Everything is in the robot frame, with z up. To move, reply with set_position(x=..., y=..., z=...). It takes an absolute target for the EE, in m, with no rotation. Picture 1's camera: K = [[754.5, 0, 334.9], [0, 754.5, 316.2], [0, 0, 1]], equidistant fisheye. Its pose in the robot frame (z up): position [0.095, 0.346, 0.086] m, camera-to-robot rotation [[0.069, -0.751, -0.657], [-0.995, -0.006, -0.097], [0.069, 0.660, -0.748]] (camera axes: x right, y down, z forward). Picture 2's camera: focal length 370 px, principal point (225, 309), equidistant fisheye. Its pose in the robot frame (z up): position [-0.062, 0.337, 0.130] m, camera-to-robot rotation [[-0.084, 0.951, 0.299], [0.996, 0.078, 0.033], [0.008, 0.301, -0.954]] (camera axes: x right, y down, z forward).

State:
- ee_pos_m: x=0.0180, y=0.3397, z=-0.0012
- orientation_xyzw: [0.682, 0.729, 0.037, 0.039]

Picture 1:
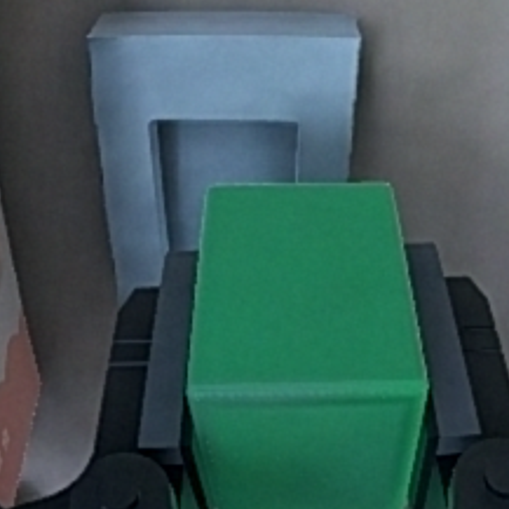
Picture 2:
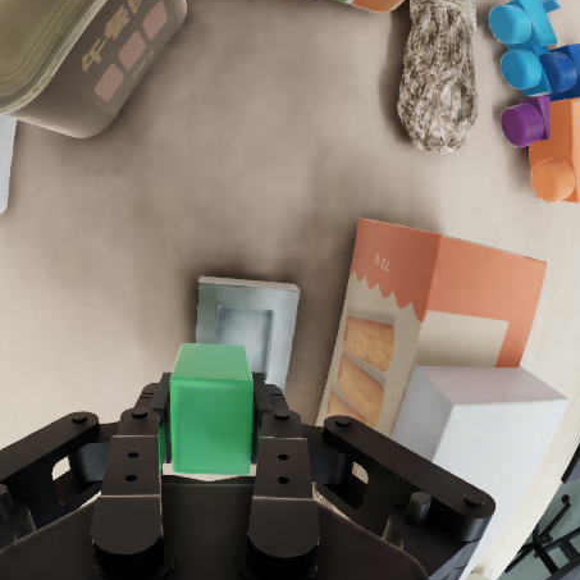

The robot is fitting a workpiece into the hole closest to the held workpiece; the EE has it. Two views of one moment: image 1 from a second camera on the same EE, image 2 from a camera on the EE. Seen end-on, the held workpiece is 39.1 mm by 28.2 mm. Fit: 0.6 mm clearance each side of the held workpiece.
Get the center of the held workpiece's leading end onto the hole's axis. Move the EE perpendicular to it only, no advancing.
set_position(x=0.0106, y=0.3539, z=-0.0012)
